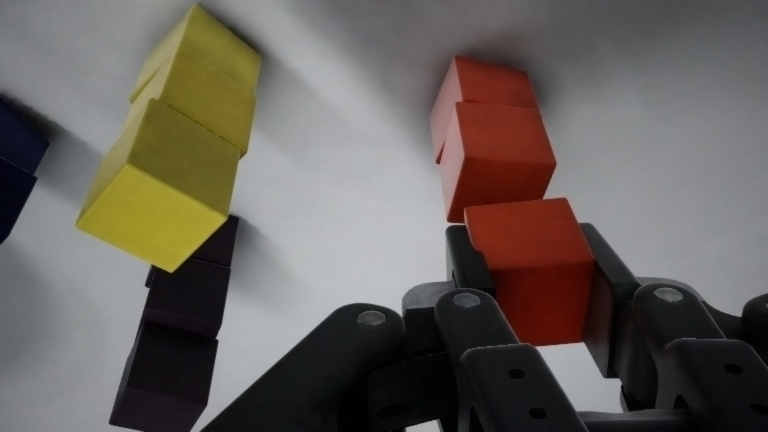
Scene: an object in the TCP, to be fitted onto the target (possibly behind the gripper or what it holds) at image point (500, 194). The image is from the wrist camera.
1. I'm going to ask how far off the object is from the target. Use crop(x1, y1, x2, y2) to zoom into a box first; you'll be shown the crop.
crop(350, 50, 650, 350)
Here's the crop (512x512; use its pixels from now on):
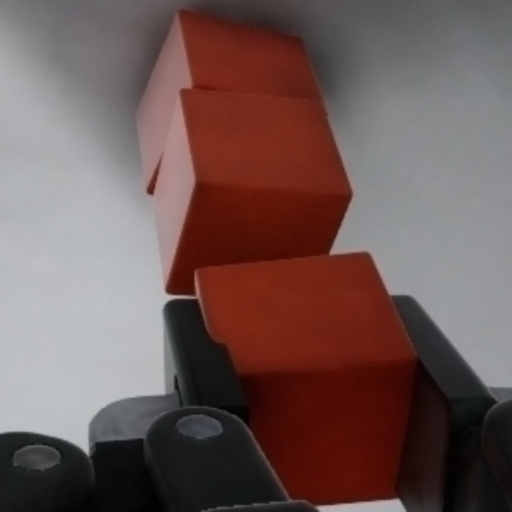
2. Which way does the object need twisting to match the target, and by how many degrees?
Clockwise, 13.5°
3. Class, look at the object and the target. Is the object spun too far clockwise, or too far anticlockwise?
anticlockwise
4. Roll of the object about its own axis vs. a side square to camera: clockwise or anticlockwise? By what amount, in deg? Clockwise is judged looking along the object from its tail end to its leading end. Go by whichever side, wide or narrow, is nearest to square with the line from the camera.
clockwise, 13.7°
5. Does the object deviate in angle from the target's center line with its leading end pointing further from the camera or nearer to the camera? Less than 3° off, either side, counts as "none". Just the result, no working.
further
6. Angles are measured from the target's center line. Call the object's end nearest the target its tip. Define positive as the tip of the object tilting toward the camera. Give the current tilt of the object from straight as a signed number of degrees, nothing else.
-9.8
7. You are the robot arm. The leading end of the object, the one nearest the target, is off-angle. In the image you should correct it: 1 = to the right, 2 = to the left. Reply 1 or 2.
1
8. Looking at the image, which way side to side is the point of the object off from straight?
Left
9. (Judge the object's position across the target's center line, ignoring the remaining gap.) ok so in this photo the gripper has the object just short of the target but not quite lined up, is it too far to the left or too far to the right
too far to the right
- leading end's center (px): [281, 327]
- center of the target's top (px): [256, 247]
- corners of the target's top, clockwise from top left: [196, 179], [356, 193], [309, 307], [163, 296]
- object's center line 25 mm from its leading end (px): [315, 438]
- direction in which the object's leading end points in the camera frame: [-0.02, -0.56, 0.83]
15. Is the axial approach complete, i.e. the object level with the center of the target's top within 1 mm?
no
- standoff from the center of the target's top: 18.2 mm
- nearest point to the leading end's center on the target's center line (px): [274, 328]
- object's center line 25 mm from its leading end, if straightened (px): [312, 460]
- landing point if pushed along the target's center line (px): [262, 246]
